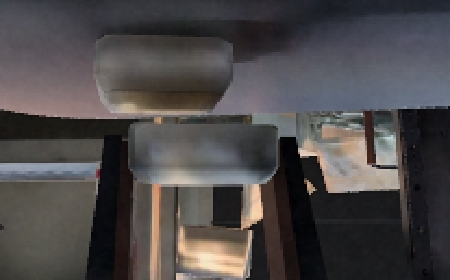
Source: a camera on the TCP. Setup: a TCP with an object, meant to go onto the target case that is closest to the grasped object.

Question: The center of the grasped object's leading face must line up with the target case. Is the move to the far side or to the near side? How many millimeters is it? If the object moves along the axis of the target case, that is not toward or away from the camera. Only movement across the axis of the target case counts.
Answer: Unclear from this view: somewhere between 0.0 mm and 12.0 mm to the far side. I'd look again from closer, or from another side.

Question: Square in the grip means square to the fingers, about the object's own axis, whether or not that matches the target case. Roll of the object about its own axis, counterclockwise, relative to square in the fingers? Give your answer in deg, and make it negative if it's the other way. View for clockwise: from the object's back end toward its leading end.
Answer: 0

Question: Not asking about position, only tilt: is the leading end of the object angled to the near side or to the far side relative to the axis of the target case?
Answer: Near side

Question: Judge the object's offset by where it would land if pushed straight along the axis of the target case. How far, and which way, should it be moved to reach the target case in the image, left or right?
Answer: 9.8 mm left

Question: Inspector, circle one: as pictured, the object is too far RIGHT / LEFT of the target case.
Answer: Right
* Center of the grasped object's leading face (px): [200, 124]
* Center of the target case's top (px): [161, 104]
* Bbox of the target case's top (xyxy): [100, 89, 227, 116]
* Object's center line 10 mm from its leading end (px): [199, 165]
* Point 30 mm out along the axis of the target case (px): [160, 222]
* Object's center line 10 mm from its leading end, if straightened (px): [200, 165]
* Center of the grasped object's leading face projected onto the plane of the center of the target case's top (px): [200, 97]
